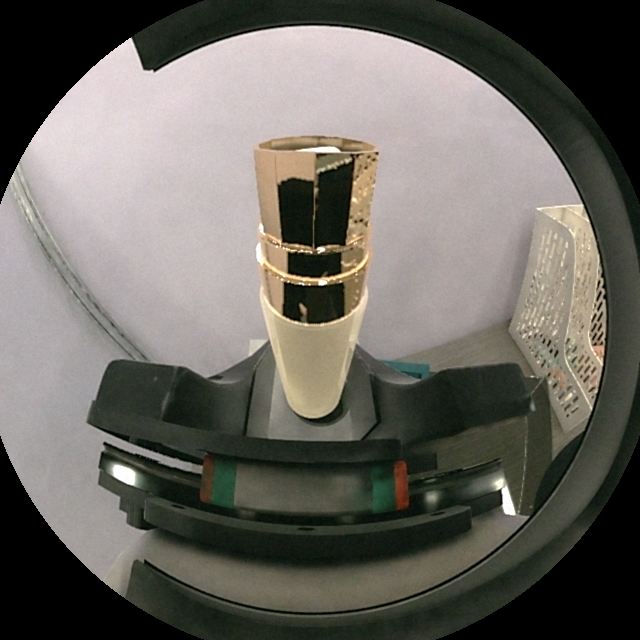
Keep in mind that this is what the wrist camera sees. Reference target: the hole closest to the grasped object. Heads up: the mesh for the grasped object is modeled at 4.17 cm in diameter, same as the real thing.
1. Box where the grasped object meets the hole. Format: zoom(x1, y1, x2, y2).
zoom(180, 250, 430, 500)
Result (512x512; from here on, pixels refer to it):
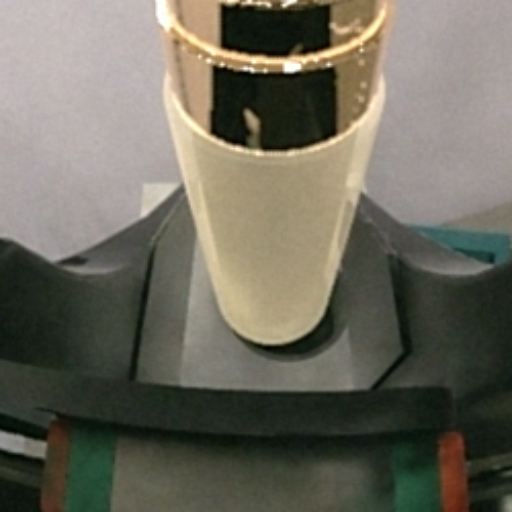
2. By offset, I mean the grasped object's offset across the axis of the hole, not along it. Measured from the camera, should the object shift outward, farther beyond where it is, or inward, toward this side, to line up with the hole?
Inward
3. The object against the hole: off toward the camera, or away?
away
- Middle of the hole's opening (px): (288, 300)
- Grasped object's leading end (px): (272, 292)
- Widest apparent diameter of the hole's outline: 113 px
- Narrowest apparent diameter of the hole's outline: 104 px
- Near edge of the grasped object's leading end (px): (270, 344)
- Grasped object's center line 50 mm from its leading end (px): (272, 232)
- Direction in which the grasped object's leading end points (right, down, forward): [-0.03, 0.62, 0.78]
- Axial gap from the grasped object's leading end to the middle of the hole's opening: 0.3 mm
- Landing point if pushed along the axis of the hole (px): (272, 292)
